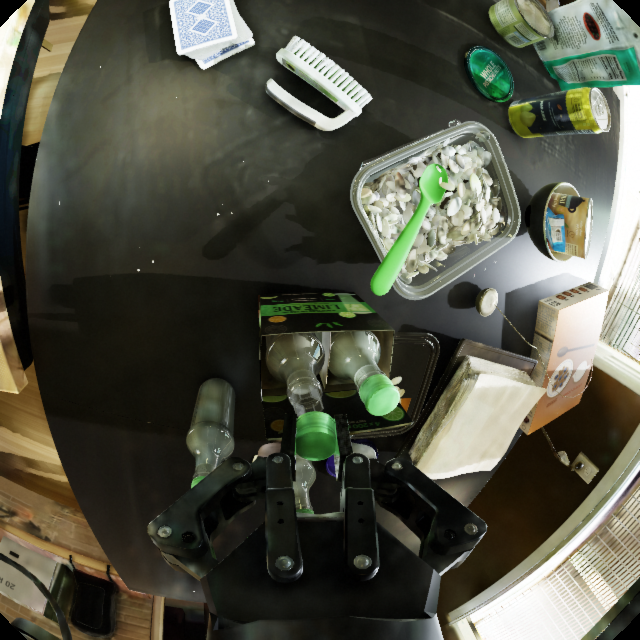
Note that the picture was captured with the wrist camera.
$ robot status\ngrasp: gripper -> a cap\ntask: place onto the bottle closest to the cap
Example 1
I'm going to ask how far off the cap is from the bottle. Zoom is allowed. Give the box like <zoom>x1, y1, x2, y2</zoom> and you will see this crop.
<zoom>260, 380, 360, 480</zoom>
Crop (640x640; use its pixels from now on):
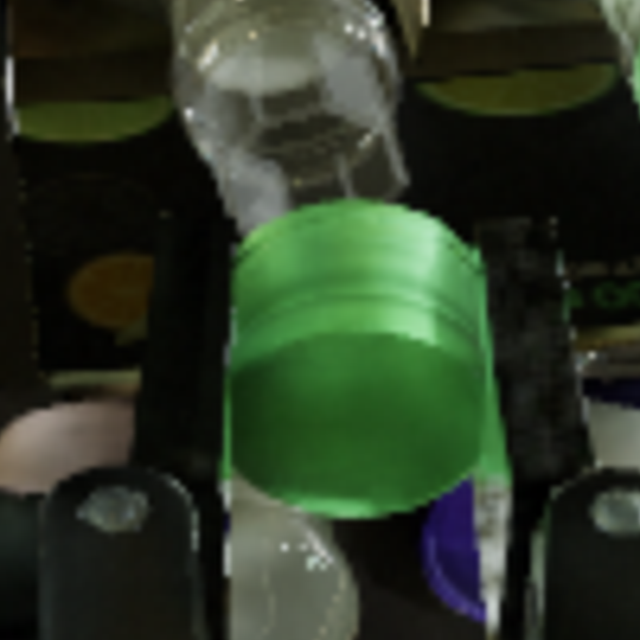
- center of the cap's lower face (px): [350, 298]
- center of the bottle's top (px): [313, 179]
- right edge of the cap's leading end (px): [482, 276]
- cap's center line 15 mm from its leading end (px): [355, 411]
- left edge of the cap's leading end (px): [221, 317]
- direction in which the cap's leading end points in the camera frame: [-0.04, -0.39, 0.92]
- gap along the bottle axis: 18.8 mm
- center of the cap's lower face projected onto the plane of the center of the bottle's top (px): [316, 178]
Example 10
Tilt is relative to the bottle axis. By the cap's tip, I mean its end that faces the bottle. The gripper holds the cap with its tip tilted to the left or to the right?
The tip is tilted to the right.
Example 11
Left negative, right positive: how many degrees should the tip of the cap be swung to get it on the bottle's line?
-9°
